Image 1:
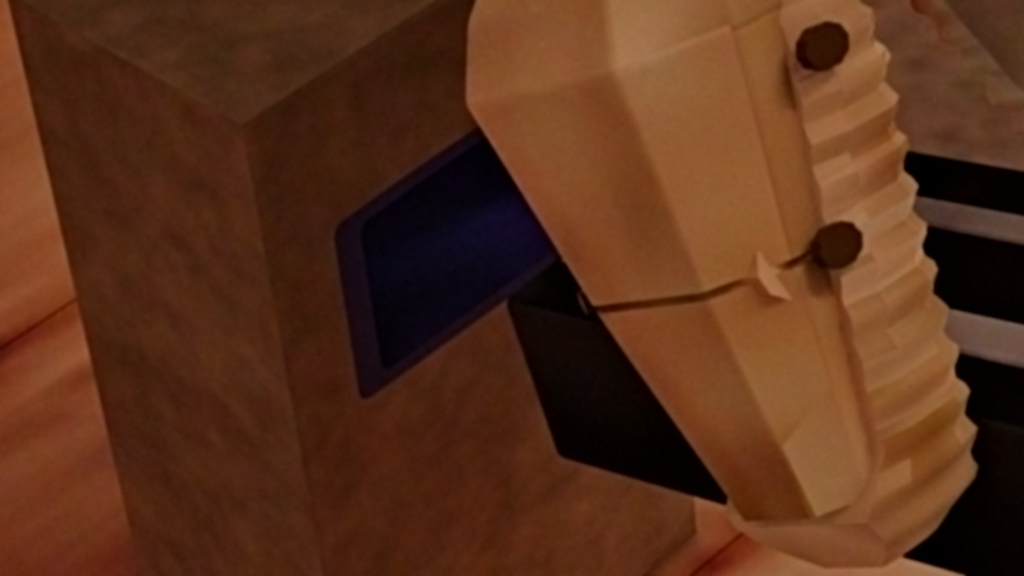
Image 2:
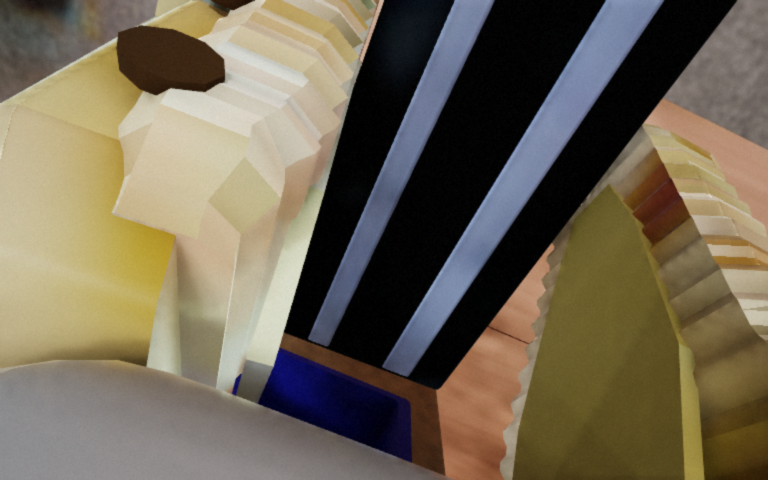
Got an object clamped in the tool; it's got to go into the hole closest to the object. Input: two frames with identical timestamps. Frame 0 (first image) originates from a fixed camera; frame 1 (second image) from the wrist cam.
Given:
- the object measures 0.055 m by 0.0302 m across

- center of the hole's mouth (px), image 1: [495, 212]
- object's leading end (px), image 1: [647, 285]
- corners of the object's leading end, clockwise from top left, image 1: [498, 298], [736, 116], [784, 274], [555, 460]
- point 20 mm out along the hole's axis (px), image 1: [584, 261]
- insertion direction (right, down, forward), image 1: [-0.71, -0.40, 0.58]
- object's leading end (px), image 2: [363, 327]
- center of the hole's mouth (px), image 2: [326, 400]
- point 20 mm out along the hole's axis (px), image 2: [348, 356]
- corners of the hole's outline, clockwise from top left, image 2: [264, 346], [398, 400], [397, 462], [236, 399]
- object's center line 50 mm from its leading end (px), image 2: [427, 206]
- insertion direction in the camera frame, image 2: [-0.41, 0.86, 0.31]
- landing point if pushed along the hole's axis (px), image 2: [324, 403]
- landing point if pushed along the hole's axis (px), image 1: [495, 202]

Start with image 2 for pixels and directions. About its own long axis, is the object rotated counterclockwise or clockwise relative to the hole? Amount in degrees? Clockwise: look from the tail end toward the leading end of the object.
counterclockwise, 0.6°

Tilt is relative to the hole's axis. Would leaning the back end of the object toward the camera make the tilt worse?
Yes

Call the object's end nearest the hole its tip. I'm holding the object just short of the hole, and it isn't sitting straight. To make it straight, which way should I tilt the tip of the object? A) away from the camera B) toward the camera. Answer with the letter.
B

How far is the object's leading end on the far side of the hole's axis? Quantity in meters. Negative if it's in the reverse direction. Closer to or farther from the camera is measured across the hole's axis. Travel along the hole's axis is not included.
-0.0019

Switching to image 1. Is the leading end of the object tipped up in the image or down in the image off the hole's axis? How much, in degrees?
down, 11.2°

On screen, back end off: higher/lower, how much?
Higher, 11.2°
